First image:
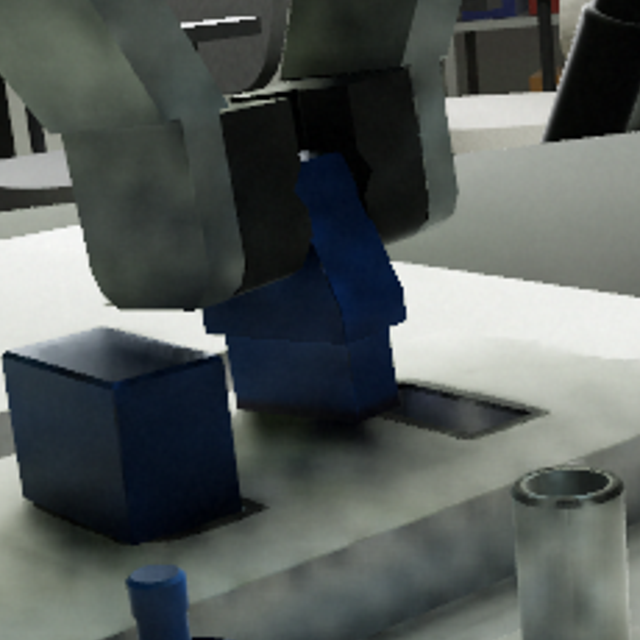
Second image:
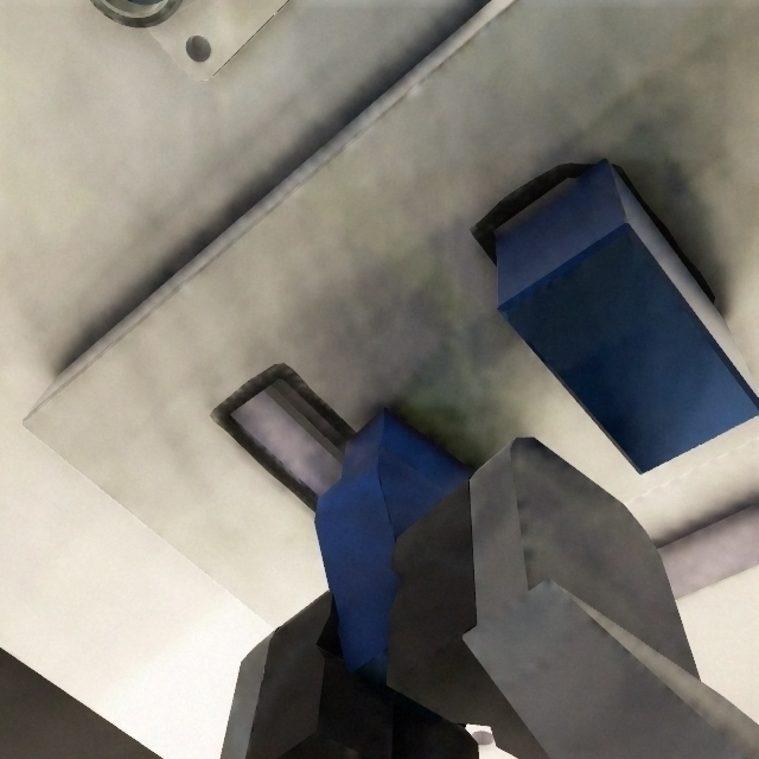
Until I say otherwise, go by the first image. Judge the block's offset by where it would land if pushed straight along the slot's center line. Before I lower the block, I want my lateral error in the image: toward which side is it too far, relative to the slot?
The left.
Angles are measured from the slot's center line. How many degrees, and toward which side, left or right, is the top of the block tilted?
3 degrees, left
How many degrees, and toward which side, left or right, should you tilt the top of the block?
3 degrees, right
